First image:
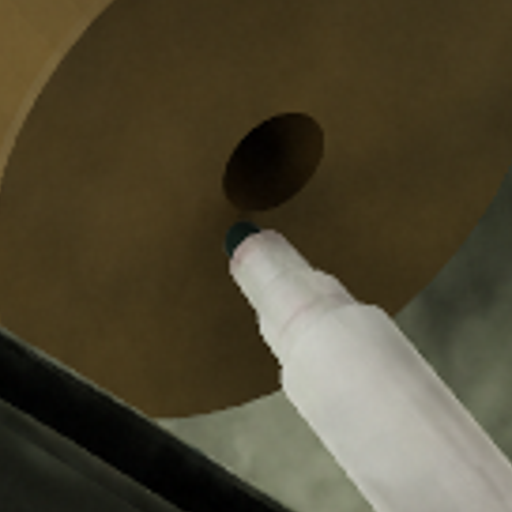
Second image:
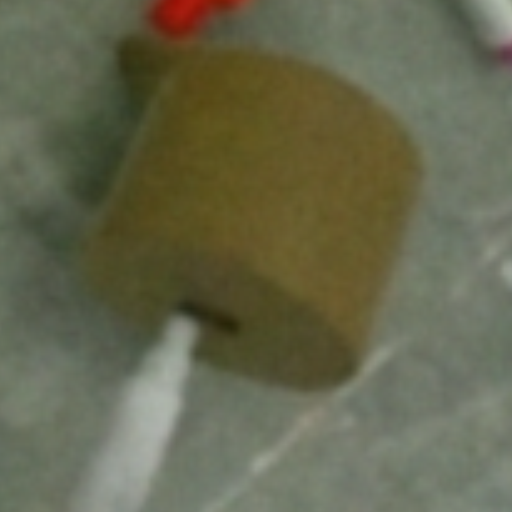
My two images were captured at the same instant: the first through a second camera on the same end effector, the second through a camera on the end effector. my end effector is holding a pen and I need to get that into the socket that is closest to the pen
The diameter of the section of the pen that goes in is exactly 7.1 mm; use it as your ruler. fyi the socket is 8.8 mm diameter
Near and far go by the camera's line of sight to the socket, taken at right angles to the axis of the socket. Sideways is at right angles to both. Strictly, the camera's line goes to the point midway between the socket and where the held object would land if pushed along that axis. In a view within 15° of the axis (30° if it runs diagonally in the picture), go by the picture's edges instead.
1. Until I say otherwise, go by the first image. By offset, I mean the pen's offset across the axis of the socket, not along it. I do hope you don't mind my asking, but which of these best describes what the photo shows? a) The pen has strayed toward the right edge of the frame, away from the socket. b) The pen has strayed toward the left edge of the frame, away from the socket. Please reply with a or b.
b
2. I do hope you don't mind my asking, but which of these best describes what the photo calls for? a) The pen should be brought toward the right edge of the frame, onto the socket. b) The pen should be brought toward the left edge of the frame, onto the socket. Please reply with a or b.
a
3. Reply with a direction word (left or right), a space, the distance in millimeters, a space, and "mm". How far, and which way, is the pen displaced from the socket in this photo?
left 5.4 mm
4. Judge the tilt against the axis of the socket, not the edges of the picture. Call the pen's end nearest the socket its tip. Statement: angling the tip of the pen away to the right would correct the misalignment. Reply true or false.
false
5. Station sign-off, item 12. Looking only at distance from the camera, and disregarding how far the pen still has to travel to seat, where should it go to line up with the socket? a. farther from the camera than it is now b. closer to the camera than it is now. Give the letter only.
b
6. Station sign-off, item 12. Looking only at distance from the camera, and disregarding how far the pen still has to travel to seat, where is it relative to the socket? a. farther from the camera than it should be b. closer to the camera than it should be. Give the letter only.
a
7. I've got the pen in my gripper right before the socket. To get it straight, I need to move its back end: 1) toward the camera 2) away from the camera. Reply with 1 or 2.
2
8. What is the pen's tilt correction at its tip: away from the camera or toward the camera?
The tip needs 2.2° toward the camera.
